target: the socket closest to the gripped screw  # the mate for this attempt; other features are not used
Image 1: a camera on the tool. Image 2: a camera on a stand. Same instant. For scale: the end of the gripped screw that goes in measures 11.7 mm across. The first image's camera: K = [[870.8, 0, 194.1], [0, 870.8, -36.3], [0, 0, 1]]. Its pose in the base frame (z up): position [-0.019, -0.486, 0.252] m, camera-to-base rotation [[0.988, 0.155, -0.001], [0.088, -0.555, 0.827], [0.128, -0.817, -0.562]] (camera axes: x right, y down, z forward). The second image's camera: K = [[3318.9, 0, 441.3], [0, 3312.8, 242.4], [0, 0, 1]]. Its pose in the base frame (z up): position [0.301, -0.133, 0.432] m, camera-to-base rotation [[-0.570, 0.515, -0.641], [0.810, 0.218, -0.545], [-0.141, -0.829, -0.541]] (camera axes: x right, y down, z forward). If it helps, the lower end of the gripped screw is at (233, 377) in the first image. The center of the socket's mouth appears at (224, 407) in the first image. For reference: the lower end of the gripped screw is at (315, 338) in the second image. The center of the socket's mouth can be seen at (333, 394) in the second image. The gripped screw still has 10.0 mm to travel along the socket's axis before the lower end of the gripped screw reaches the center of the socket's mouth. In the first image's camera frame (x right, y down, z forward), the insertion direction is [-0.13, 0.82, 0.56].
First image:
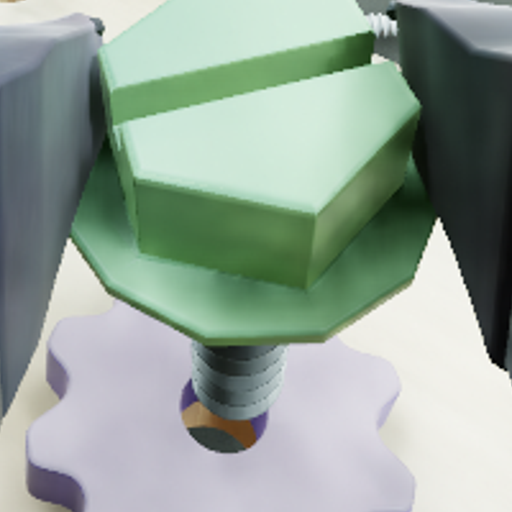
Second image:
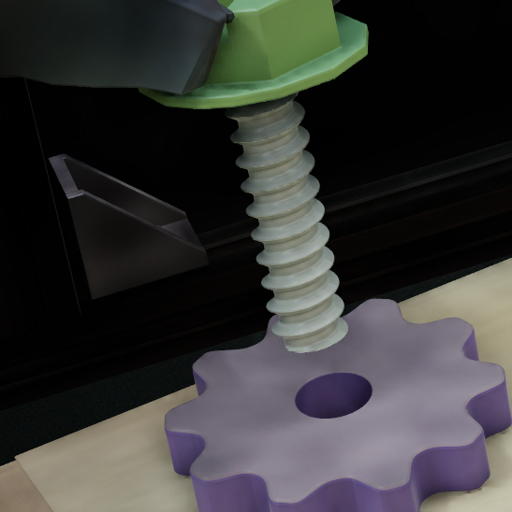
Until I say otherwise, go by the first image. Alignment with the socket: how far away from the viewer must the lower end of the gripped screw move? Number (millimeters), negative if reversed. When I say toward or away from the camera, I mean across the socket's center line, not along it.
1.6

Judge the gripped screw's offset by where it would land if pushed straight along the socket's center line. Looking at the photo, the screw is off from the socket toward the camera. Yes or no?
Yes

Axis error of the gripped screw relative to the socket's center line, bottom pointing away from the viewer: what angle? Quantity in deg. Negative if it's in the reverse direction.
9

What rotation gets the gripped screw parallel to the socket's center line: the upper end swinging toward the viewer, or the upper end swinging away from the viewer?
away

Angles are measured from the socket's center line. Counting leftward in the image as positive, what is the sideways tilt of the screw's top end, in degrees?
6°

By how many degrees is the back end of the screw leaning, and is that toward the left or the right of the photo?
6°, toward the left.

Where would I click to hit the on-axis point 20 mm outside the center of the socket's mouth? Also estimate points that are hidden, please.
(248, 321)

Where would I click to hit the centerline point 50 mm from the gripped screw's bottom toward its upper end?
(245, 134)

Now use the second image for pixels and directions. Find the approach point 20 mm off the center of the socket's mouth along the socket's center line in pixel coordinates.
(312, 288)

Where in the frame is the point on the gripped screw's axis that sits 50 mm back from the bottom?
(252, 35)

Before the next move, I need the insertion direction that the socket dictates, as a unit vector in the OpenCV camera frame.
[0.14, 0.83, 0.54]

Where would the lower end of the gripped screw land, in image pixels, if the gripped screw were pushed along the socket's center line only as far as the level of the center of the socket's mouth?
(326, 391)

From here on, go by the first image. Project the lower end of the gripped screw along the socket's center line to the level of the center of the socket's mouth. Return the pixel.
(221, 419)
